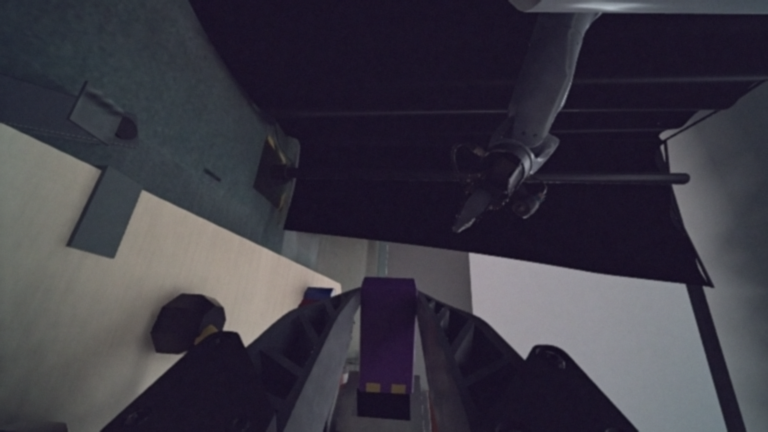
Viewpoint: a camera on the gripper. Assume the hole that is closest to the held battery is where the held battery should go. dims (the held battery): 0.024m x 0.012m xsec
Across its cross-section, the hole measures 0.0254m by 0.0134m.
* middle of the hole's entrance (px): [381, 403]
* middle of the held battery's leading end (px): [386, 384]
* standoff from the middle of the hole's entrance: 4.7 mm
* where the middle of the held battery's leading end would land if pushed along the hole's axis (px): [385, 391]
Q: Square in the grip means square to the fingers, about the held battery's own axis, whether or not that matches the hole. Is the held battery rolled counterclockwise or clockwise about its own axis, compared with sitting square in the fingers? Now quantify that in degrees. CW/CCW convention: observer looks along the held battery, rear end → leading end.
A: counterclockwise, 1 degree
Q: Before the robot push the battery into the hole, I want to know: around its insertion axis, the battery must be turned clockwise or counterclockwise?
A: Clockwise
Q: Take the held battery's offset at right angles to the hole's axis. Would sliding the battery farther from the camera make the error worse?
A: Yes
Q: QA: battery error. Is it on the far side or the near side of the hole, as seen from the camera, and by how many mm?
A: Far side, 5.5 mm
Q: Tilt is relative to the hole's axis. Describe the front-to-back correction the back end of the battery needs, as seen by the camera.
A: Leaning toward the camera
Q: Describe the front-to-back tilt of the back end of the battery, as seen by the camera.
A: Leaning away from the camera
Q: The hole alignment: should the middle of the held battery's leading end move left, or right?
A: left
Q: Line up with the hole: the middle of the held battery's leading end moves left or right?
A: left
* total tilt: 10 degrees
